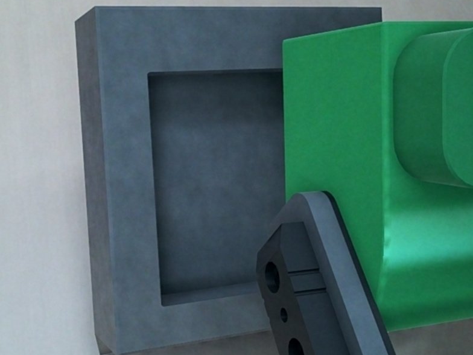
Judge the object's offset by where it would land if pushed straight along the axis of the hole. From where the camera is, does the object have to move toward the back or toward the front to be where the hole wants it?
front
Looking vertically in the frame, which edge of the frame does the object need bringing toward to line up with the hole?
The bottom edge
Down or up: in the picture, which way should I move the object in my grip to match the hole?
down
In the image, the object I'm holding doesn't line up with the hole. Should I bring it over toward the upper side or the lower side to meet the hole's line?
lower
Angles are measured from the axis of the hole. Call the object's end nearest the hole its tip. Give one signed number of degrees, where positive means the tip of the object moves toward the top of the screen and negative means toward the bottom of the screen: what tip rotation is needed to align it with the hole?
-3
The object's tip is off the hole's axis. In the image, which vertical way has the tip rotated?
Up
